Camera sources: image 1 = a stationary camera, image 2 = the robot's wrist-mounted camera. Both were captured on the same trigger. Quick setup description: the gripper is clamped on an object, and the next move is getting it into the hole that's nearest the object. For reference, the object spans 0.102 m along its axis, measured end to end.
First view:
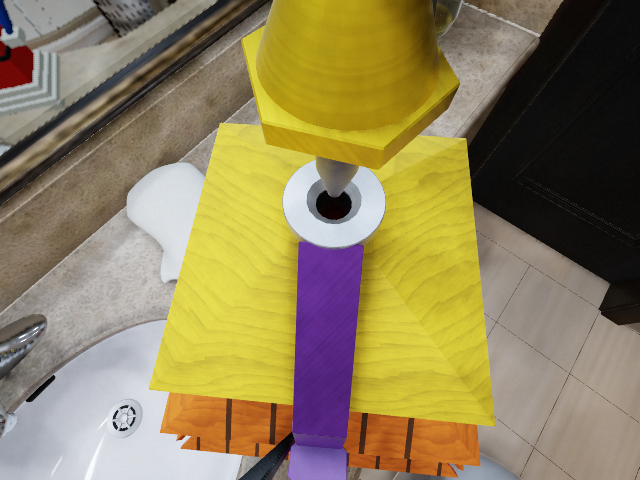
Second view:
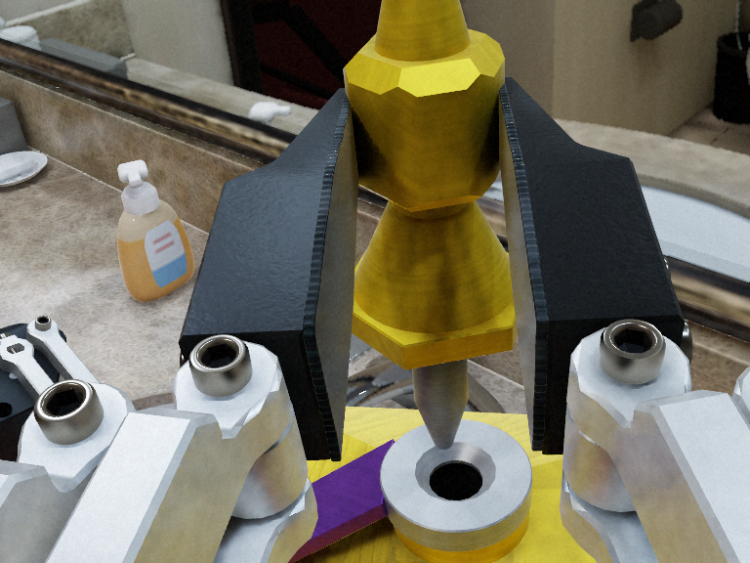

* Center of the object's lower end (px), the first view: (334, 191)
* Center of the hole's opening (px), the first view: (334, 199)
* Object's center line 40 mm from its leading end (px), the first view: (348, 47)
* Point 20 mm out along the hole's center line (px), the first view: (336, 155)
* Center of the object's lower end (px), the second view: (443, 442)
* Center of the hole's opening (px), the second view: (455, 470)
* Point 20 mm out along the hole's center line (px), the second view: (451, 394)
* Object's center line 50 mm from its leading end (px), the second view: (431, 220)
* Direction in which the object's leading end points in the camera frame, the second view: [0.08, 0.81, 0.57]
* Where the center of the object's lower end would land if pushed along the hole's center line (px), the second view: (445, 470)
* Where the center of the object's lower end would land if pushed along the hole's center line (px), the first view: (333, 205)
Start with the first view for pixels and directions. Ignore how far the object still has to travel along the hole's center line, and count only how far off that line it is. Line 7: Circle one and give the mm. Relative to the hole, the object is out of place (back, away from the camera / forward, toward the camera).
Forward, toward the camera, 1.9 mm
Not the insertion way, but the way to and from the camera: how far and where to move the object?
1.9 mm farther from the camera
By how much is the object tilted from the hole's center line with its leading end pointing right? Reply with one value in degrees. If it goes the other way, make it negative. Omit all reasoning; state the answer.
-1
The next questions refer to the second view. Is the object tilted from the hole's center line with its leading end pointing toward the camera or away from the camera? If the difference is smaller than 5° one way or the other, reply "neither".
neither
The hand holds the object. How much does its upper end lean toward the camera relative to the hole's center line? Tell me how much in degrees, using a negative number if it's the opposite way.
1
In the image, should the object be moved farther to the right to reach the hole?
Yes
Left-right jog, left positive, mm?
-1.9 mm
